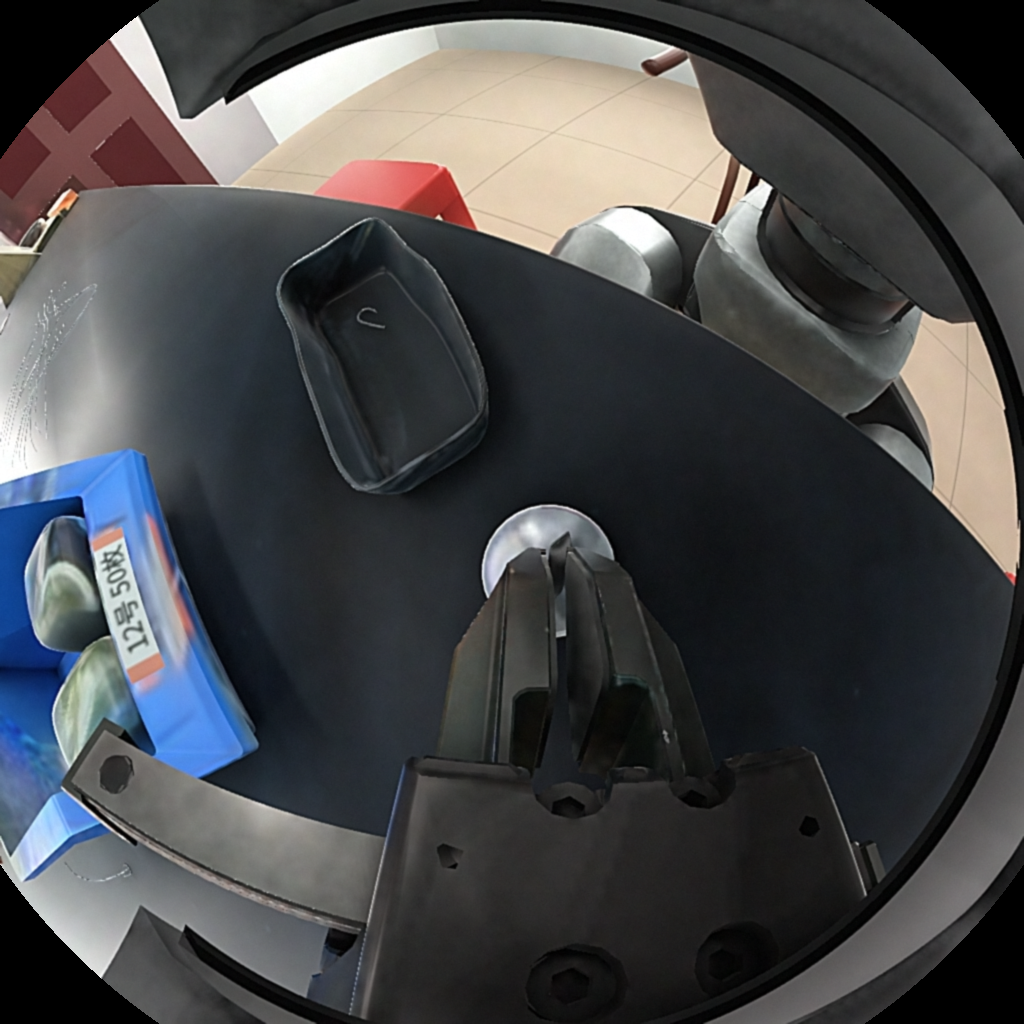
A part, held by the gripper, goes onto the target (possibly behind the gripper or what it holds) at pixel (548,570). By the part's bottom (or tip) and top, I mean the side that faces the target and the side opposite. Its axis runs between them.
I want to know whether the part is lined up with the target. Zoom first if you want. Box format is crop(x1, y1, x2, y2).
crop(430, 410, 680, 660)
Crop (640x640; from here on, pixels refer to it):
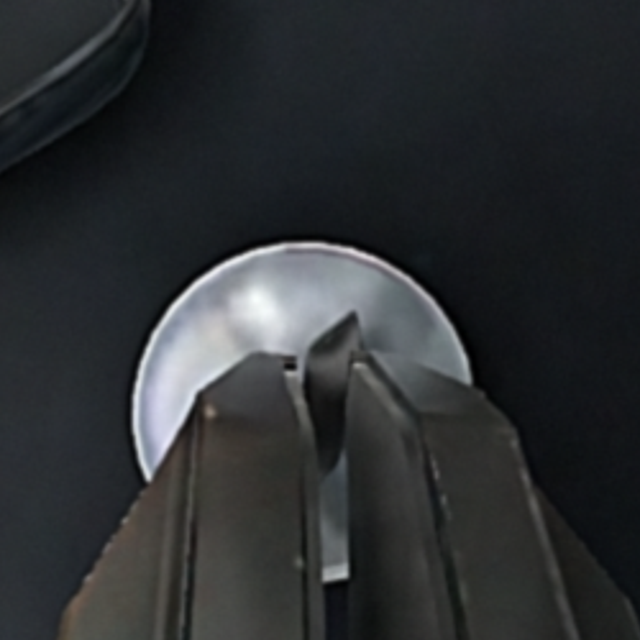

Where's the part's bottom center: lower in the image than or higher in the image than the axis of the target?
higher

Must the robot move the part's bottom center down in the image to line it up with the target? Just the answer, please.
yes

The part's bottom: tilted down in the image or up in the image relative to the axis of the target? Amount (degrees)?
Can't tell exactly from this view: somewhere between 27° up and 2° down. I'd look again from closer, or from another side.

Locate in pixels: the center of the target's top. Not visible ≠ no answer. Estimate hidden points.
(303, 409)

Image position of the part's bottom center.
(326, 399)

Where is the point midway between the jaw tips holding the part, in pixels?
(331, 372)

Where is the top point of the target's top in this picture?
(300, 243)

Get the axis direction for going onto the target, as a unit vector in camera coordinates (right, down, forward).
[0.12, 0.22, 0.97]

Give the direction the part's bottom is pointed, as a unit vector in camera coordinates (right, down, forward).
[0.02, -0.13, 0.99]

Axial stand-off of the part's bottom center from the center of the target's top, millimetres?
Unclear when looking along the axis: about 1 to 14 mm. A look from the side would help.

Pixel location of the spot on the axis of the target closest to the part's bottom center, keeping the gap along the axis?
(301, 405)
